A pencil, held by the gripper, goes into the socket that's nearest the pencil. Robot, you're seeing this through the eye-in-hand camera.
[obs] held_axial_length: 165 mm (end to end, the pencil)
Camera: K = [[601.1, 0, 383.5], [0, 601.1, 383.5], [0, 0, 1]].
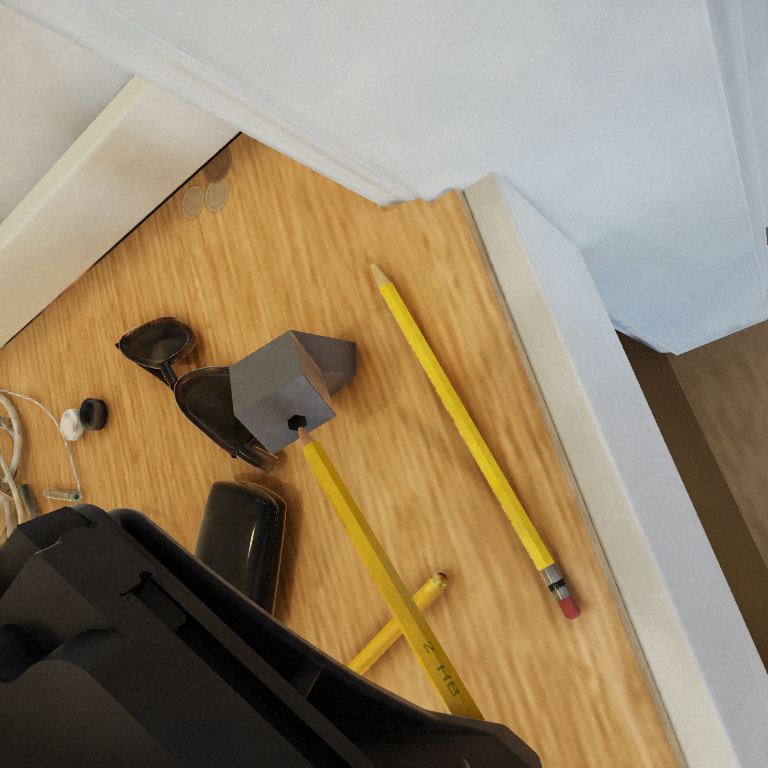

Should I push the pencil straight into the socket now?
No. Swing the pencil's back end 11° left and 4° towards the camera, pivoting on its leading end. Then guide it straight in.
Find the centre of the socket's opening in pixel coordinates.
(297, 422)
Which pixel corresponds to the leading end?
(298, 426)
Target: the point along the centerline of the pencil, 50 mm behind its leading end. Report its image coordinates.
(349, 513)
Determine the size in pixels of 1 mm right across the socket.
2.5
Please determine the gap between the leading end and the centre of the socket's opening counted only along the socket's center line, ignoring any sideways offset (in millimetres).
2 mm
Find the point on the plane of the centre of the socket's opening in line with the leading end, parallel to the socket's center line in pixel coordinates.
(298, 422)
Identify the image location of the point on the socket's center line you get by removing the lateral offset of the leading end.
(298, 426)
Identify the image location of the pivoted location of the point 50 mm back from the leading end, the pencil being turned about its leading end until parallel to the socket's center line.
(321, 516)
